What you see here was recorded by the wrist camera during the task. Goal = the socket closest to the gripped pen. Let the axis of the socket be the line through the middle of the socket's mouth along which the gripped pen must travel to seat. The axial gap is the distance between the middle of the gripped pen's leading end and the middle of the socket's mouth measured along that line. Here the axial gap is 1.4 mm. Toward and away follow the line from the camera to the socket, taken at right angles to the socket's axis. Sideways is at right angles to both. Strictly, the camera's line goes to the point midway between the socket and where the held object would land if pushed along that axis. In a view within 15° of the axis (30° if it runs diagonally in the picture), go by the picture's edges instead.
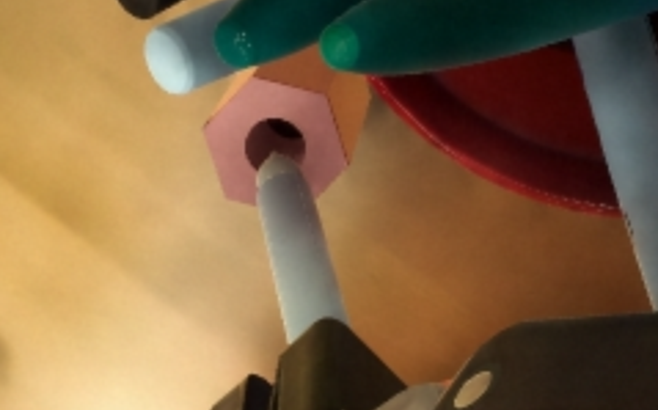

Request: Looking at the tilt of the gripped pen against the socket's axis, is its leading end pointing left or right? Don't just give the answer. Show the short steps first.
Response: Leading end at [273, 152]
30 mm back along its center line: [299, 254]
If it were straight, that would be at [244, 213]
The difference has a component of 67.6 px right
At about 7.48 px/mm, that's 67.6 / 7.48 = 9.0 mm
Its back end leans asin(9.0 / 30) = 17° that way, so its leading end points left
Final answer: left

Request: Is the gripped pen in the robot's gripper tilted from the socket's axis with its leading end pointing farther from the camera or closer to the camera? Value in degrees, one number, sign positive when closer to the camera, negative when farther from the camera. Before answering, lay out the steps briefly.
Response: Leading end at [273, 152]
30 mm back along its center line: [299, 254]
If it were straight, that would be at [244, 213]
The difference has a component of 17.6 px farther from the camera
At about 7.04 px/mm, that's 17.6 / 7.04 = 2.5 mm
Its back end leans asin(2.5 / 30) = 5° that way, so its leading end points closer to the camera
Final answer: 5

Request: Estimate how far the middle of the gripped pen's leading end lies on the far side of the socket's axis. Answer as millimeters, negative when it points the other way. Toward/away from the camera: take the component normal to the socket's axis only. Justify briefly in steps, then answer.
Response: Leading end at [273, 152], socket at [275, 148]
Gap along the axis ≈ 1.4 mm
Pushed straight in, it lands at [274, 150]
Its miss has a component of 1.9 px farther from the camera
Scale that way ≈ 6.37 px/mm
Offset = 1.9 / 6.37 = 0.3 mm
Final answer: 0.3

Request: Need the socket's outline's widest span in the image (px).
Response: 62

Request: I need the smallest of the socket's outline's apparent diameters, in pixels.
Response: 59

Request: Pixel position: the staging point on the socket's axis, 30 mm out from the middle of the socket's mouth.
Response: [246, 207]

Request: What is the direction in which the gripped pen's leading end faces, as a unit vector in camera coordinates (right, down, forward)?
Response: [-0.13, -0.54, 0.83]

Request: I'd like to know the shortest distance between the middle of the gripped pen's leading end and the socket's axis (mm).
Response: 0.3
